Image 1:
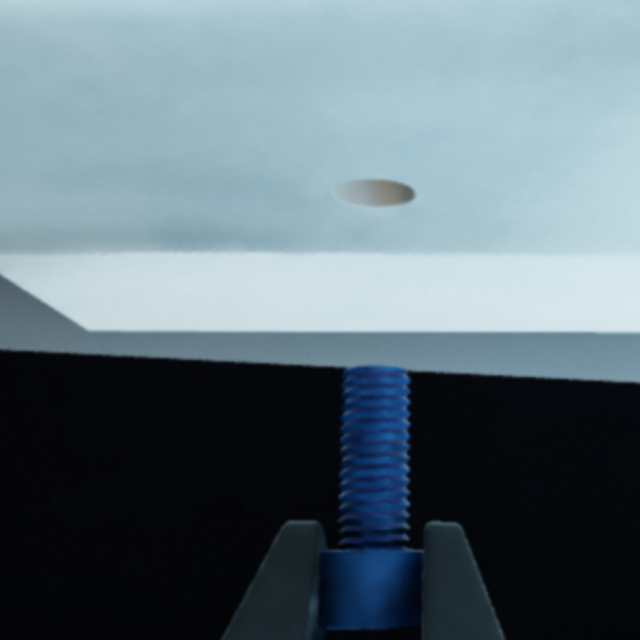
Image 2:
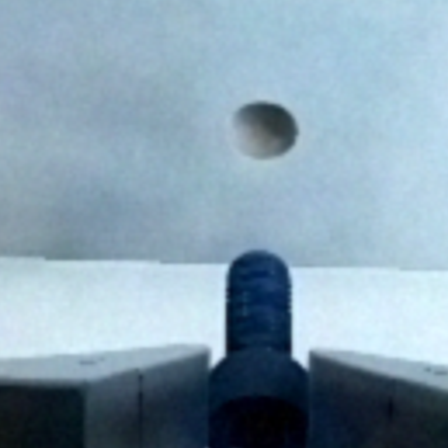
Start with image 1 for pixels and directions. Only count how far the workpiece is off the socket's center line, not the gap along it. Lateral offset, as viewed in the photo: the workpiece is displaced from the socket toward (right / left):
Right

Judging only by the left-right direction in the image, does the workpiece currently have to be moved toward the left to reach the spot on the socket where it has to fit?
Yes

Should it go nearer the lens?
Yes

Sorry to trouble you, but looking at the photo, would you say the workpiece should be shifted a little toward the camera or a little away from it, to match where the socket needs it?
toward
